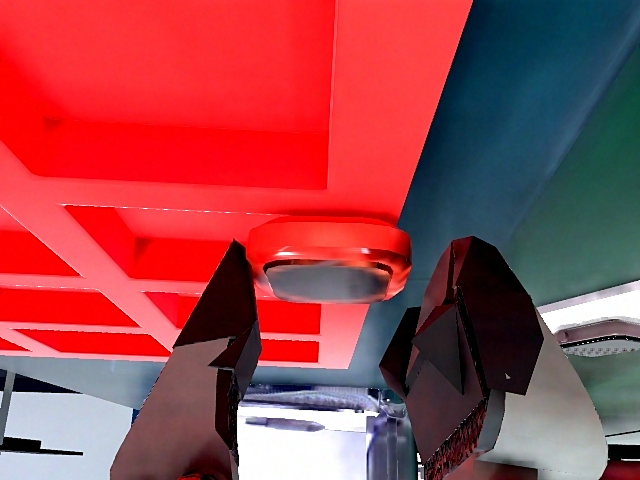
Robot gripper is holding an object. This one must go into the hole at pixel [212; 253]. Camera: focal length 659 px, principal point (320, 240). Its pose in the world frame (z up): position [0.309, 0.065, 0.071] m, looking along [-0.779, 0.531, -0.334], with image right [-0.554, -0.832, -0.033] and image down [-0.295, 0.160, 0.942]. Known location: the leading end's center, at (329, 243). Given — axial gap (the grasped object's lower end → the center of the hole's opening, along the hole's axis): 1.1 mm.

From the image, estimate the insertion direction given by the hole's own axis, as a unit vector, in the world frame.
[0.00, 0.00, -1.00]
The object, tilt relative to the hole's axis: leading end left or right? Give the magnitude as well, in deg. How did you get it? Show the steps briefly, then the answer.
Leading end at (329, 243)
10 mm back along its center line: (328, 289)
If it were straight, that would be at (328, 288)
The difference has a component of 0.1 px right
At about 4.79 px/mm, that's 0.1 / 4.79 = 0.0 mm
Its tail end leans asin(0.0 / 10) = 0° that way
Answer: 0 degrees
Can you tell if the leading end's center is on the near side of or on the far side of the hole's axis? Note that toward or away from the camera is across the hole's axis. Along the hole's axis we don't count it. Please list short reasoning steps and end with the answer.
Leading end at (329, 243), hole at (212, 253)
Gap along the axis ≈ 1.1 mm
Pushed straight in, it lands at (330, 238)
Its miss has a component of 22.3 px to the near side
Scale that way ≈ 1.44 px/mm
Offset = 22.3 / 1.44 = 15.5 mm
Answer: Near side
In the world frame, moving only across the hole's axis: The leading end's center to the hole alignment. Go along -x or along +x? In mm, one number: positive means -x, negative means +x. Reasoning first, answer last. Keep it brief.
Move right ≈ -25.7 mm, along [-0.63, -0.78, 0.00]
Move to the far side ≈ 15.5 mm, along [-0.78, 0.63, 0.00]
x: -25.7 × -0.63 + 15.5 × -0.78 = 4.1 mm
Answer: -4.1
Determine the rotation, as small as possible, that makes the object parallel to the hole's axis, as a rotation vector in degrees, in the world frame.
[1, 1, 0]
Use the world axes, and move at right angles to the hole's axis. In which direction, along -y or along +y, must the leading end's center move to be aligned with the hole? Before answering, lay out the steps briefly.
Move right ≈ -25.7 mm, along [-0.63, -0.78, 0.00]
Move to the far side ≈ 15.5 mm, along [-0.78, 0.63, 0.00]
y: -25.7 × -0.78 + 15.5 × 0.63 = 29.8 mm
Answer: +y
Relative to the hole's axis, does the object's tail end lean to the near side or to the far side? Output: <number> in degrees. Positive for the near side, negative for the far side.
-1
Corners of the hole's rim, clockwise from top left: (61, 205), (333, 218), (321, 288), (125, 279)
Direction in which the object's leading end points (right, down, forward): [0.03, -0.95, 0.31]
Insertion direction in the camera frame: [0.03, -0.94, 0.33]
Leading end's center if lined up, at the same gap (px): (212, 258)
